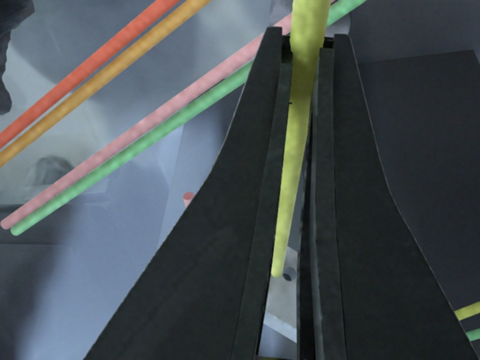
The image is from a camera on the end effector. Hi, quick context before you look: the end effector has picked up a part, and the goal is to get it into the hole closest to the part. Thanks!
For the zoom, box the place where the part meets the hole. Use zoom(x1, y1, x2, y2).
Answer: zoom(220, 220, 320, 320)
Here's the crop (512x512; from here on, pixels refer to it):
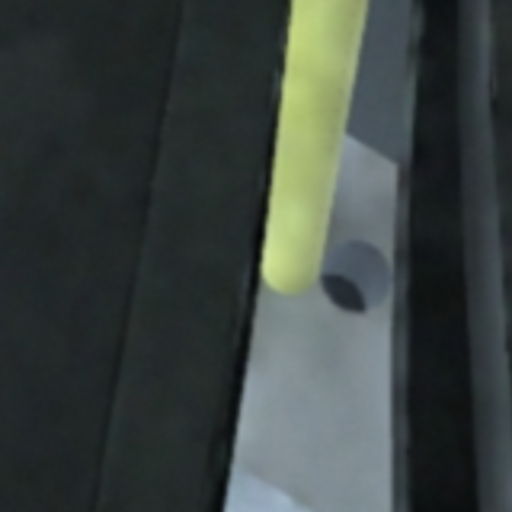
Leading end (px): (290, 264)
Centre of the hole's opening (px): (356, 276)
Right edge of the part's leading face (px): (320, 264)
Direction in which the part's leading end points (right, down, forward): [0.03, 0.34, 0.94]
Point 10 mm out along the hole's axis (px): (372, 255)
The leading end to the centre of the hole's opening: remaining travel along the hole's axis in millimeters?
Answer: Unclear when looking along the axis: probably 0 to 26 mm. A look from the side would settle it.
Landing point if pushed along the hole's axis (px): (287, 268)
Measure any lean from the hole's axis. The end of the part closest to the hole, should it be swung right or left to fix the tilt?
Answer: It should be swung left.
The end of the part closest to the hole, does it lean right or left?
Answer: It leans right.
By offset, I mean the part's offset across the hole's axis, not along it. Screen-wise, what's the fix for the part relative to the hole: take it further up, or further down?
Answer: Take it further down on the screen.
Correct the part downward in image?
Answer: Yes
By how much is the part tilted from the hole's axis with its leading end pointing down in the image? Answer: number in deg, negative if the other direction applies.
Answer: -1
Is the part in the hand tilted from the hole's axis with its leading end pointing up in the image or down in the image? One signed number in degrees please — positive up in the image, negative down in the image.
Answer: +1
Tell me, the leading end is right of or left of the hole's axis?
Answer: Left
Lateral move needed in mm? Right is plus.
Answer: 6.9 mm
